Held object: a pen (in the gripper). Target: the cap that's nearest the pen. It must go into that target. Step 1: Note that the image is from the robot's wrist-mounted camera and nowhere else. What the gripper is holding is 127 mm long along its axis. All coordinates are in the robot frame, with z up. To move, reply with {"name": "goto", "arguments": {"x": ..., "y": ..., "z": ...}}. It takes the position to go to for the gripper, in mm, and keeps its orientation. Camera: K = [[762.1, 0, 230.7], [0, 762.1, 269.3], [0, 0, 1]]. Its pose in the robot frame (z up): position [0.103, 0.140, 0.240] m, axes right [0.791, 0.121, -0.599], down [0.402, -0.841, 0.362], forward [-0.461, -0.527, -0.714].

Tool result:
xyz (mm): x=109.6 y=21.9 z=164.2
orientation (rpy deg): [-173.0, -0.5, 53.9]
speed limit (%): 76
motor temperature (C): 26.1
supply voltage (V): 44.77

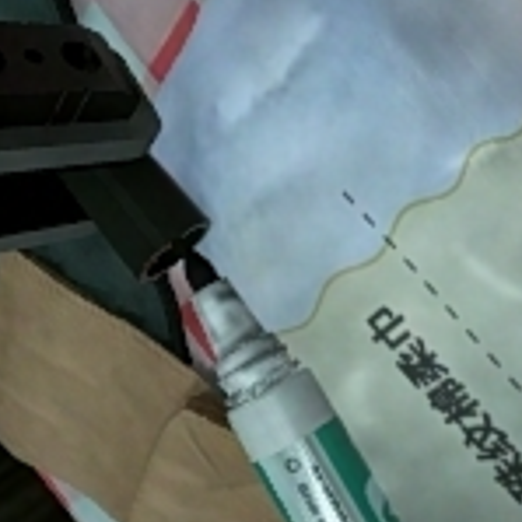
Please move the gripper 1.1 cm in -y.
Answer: {"name": "goto", "arguments": {"x": 109.6, "y": 10.9, "z": 164.2}}
